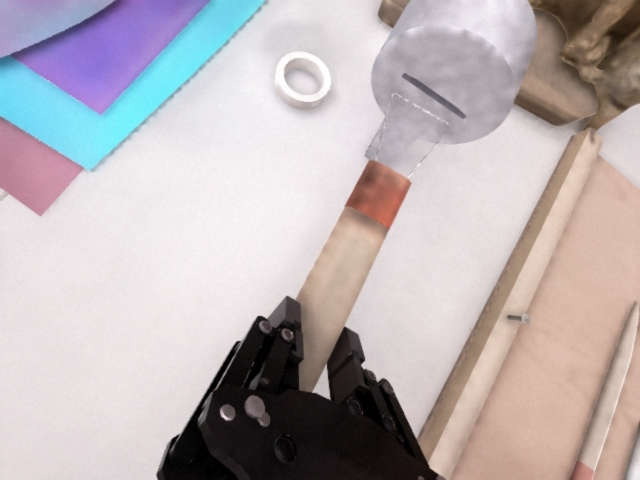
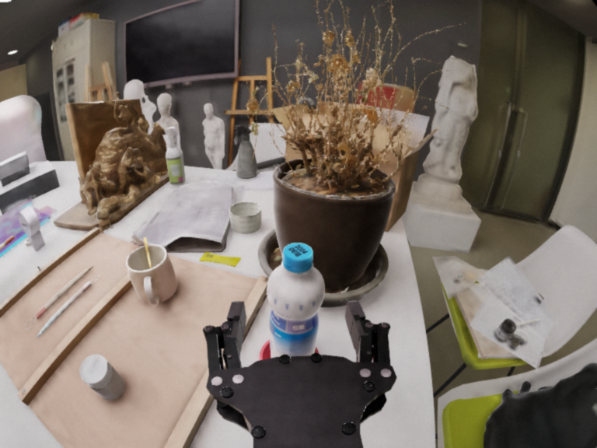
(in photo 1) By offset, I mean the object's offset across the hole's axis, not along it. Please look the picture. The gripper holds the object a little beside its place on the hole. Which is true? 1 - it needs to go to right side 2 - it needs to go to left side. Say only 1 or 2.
1
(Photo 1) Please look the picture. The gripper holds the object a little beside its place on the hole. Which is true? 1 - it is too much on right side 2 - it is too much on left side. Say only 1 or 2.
2
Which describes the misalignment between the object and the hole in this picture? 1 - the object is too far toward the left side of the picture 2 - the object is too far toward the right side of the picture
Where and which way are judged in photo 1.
1
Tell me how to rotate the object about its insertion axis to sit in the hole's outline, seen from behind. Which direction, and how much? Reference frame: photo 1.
Clockwise, 6 degrees
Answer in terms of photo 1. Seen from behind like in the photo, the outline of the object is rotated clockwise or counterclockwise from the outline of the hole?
counterclockwise
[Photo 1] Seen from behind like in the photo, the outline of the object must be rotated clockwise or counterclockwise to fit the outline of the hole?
clockwise
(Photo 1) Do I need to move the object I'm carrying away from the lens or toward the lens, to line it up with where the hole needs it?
I need to move it toward the lens.
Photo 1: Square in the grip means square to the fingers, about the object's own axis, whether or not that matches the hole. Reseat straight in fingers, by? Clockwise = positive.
+17°
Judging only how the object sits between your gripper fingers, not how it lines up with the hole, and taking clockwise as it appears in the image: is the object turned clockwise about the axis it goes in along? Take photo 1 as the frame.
No
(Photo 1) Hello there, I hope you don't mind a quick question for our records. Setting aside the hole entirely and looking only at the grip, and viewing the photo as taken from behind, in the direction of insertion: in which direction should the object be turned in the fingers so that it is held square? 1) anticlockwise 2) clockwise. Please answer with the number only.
2
